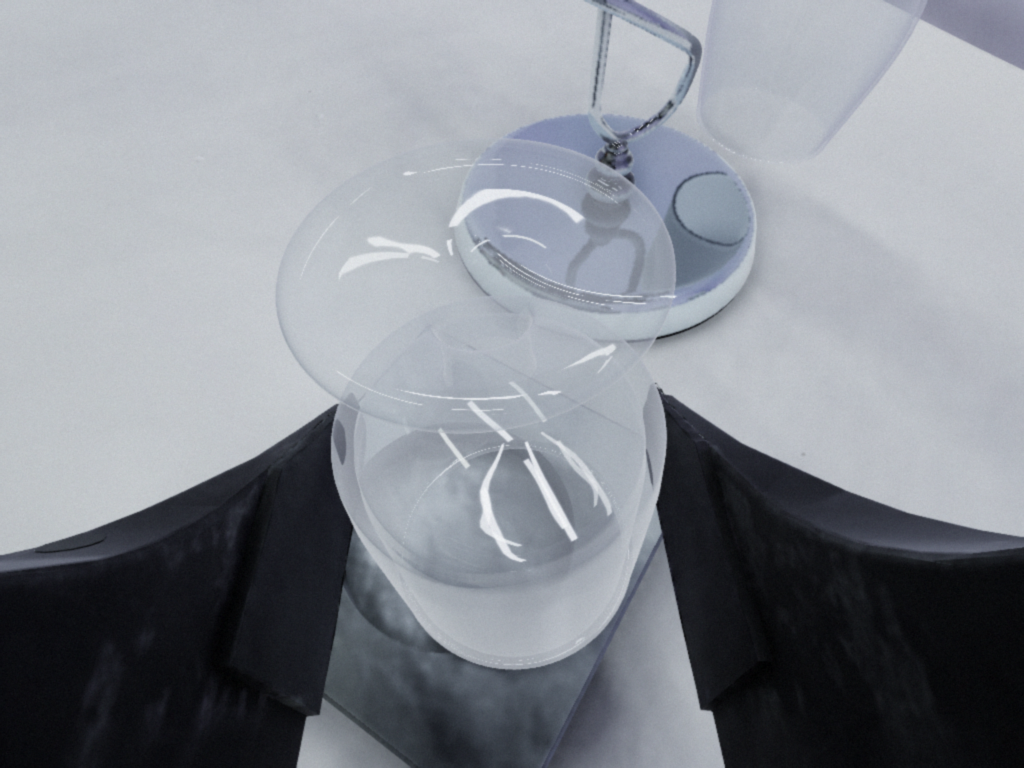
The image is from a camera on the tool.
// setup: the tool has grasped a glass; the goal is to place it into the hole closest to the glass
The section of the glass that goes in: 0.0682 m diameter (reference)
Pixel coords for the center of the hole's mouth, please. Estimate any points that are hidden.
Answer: (455, 525)
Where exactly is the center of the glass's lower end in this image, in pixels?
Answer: (514, 543)
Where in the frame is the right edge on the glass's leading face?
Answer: (630, 531)
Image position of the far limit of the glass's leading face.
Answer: (505, 442)
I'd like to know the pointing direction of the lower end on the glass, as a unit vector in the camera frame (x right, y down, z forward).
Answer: [0.05, 0.58, 0.81]
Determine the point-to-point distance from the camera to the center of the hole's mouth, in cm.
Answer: 19.1 cm
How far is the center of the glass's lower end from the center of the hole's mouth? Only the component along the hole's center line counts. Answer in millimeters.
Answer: 4.4 mm
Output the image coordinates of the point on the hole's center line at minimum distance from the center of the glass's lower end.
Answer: (454, 519)
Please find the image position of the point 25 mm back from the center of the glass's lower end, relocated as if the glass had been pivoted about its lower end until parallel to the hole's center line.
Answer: (516, 510)
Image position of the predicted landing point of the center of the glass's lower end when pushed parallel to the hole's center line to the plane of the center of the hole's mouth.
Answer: (514, 548)
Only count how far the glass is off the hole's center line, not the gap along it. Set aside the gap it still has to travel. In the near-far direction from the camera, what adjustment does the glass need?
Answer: Move it farther from the camera.
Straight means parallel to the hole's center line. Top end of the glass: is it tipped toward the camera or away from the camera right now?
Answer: away
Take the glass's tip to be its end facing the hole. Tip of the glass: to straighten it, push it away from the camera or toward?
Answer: Away
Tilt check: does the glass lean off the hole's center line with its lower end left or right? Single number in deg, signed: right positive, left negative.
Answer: 4
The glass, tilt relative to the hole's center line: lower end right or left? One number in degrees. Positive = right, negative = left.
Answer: 4
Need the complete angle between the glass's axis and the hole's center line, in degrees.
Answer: 4
